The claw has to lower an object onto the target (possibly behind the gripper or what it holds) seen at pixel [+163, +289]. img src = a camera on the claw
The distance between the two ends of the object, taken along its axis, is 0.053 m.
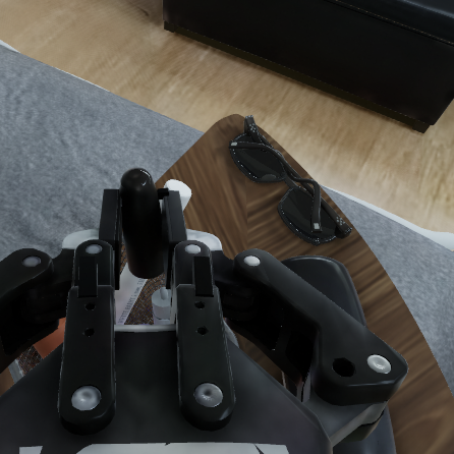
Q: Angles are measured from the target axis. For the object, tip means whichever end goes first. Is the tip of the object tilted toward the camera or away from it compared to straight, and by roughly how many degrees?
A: Toward the camera, 11°
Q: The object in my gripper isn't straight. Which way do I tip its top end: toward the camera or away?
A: Toward the camera.
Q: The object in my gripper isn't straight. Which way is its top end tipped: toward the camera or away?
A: Away from the camera.
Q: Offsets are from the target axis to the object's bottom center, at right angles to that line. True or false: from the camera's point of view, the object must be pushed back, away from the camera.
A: True
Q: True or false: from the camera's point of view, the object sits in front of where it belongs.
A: True
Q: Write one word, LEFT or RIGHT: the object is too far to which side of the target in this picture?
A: LEFT
